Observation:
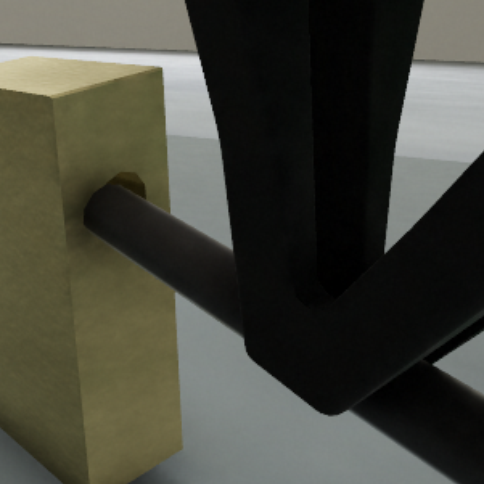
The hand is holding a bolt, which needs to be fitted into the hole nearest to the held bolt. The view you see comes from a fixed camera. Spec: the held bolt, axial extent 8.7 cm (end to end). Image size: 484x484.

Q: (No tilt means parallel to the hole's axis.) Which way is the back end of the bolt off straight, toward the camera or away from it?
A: Away from the camera, by 5°.
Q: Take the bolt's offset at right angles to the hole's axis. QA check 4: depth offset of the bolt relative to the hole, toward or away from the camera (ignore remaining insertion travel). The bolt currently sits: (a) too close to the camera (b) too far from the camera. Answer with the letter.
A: a
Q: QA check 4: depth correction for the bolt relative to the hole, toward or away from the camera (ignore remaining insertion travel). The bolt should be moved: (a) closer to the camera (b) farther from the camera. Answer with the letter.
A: b
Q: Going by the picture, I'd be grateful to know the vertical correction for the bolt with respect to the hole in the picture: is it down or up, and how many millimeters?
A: Up, 2.4 mm
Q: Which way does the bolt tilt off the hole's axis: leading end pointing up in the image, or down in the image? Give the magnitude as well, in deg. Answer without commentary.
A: 10° up
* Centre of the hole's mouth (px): (123, 202)
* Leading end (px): (104, 209)
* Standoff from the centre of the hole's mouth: 1.4 mm
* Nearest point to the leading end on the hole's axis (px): (127, 204)
